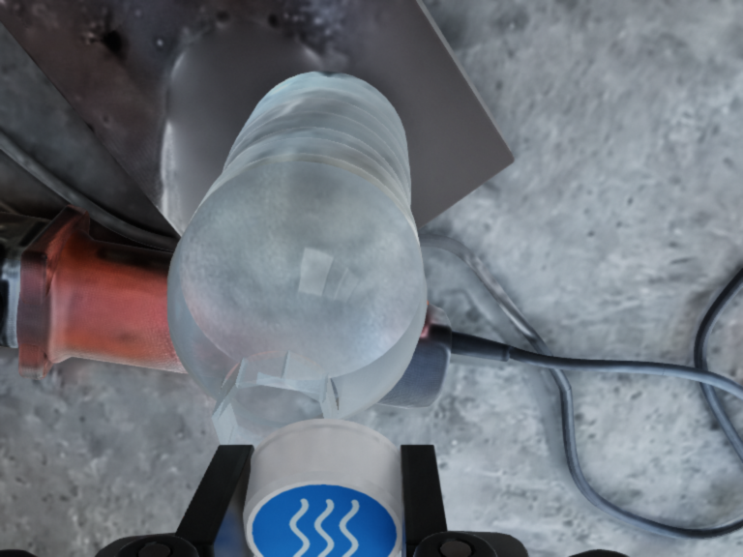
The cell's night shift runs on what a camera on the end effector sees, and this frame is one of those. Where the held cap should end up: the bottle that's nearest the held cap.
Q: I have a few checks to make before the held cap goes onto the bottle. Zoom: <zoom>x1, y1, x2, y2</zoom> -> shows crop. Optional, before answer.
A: <zoom>160, 117, 600, 557</zoom>
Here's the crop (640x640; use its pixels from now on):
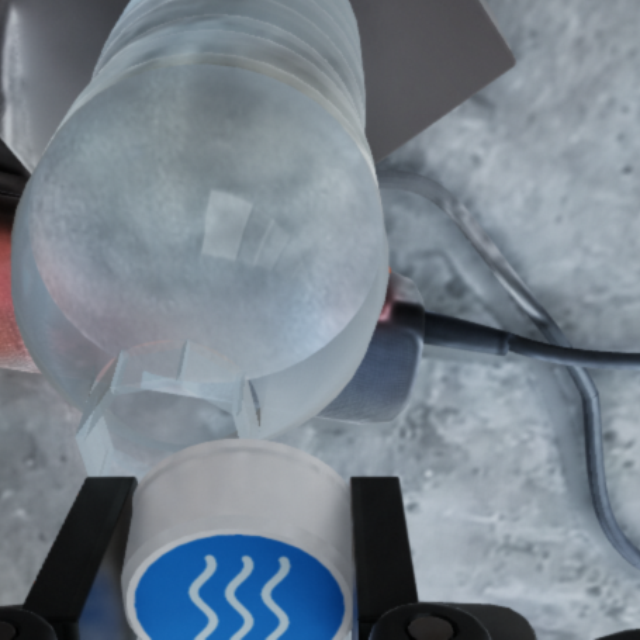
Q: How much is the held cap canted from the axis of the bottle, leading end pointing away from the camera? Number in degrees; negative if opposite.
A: -8
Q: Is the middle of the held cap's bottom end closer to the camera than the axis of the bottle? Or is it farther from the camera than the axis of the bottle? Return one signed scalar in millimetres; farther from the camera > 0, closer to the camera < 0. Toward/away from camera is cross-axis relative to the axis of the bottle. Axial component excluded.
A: +1.8
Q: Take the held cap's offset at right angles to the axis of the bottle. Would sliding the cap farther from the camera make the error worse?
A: Yes
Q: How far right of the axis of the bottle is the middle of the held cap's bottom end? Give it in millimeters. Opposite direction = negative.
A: +12.2
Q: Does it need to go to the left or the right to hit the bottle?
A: left
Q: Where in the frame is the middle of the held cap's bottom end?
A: (244, 524)
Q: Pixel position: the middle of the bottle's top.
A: (166, 452)
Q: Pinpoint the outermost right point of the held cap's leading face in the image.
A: (359, 537)
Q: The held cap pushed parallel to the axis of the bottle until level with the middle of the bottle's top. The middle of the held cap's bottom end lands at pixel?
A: (249, 473)
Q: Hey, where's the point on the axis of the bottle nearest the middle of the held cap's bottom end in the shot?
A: (156, 502)
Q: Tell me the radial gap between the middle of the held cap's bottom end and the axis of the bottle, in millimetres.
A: 12.3 mm
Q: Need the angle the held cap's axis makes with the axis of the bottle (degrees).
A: 8°
